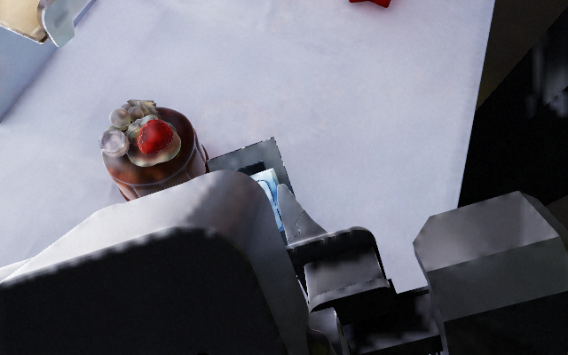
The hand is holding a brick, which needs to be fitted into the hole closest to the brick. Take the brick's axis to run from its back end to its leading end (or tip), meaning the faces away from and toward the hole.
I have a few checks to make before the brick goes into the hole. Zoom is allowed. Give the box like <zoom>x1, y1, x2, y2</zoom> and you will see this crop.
<zoom>230, 100, 370, 240</zoom>
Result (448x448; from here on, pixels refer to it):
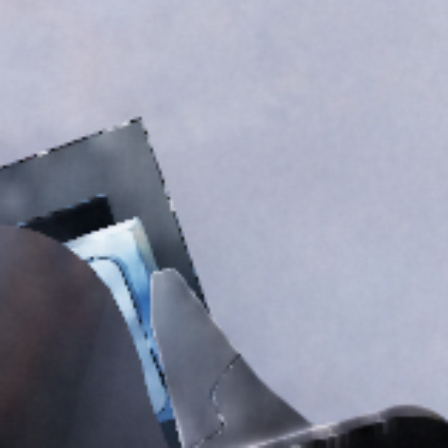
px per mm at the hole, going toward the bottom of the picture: 5.8
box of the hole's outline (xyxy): [4, 193, 170, 415]
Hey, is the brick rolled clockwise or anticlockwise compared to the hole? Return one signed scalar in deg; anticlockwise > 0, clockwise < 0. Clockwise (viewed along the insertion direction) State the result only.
0
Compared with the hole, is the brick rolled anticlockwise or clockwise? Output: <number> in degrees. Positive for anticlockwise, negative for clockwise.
0
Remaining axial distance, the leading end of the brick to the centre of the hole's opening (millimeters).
Unclear when looking along the axis: about 0 to 12 mm. A look from the side would settle it.
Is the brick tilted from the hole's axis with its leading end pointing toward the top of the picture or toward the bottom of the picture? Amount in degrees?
Unclear from this view: somewhere between 19° up and 17° down. A closer look or another angle would help.
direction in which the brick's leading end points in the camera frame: [0.11, -0.18, 0.98]
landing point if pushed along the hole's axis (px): (128, 318)
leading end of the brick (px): (127, 320)
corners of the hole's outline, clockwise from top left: (4, 229), (104, 193), (170, 380), (70, 415)
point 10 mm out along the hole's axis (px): (82, 308)
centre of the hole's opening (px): (87, 304)
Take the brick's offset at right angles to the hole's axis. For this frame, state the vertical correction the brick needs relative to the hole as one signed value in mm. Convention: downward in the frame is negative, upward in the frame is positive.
+2.4 mm
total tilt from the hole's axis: 11°
